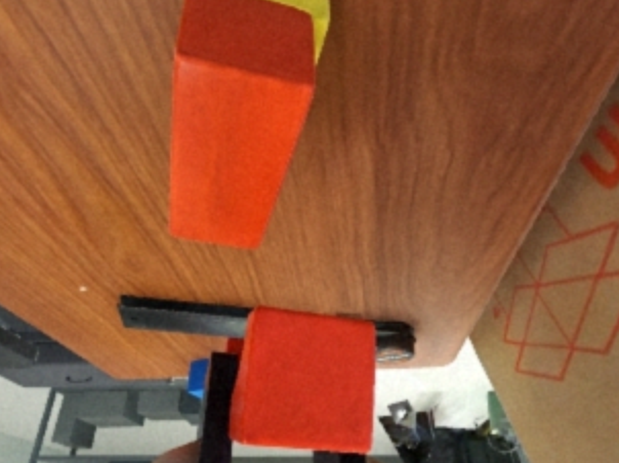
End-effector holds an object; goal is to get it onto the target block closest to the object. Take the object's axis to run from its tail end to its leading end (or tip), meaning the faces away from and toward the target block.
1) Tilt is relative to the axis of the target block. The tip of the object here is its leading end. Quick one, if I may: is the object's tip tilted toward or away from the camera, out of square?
Toward
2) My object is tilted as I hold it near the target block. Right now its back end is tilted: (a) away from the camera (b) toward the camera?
a
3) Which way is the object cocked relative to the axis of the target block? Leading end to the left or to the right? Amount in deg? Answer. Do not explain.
3° right
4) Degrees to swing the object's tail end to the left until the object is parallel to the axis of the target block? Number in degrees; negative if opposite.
-3
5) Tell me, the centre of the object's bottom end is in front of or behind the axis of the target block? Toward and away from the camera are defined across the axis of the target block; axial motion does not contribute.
behind
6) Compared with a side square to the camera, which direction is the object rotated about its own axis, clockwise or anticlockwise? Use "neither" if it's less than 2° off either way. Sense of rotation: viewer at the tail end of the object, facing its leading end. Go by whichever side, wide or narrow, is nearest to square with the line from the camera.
clockwise
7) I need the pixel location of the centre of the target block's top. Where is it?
x=227, y=179
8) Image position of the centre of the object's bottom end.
x=286, y=332
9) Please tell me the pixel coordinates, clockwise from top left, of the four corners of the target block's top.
x=171, y=53, x=318, y=88, x=260, y=252, x=167, y=238
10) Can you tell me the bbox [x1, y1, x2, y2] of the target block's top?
[167, 53, 318, 252]
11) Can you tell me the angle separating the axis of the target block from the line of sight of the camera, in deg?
46
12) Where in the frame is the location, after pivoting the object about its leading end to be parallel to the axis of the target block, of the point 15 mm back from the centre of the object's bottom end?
x=286, y=383
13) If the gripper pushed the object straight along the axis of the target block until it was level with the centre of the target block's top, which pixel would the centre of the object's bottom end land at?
x=287, y=254
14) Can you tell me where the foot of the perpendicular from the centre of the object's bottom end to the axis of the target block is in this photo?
x=217, y=270
